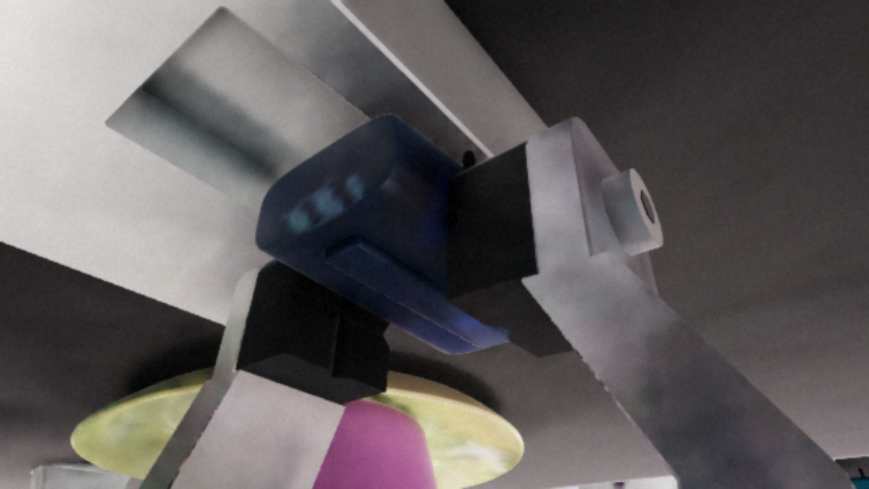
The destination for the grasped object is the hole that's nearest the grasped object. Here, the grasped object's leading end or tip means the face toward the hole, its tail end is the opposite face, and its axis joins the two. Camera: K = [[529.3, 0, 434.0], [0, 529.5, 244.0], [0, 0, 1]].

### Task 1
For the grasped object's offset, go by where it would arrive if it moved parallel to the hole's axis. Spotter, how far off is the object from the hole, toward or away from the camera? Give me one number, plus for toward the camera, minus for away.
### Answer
-5 mm

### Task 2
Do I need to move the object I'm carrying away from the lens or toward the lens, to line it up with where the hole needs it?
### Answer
I need to move it toward the lens.

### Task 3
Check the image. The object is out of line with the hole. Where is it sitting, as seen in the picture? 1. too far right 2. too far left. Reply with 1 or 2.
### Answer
1

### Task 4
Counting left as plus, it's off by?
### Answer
-18 mm
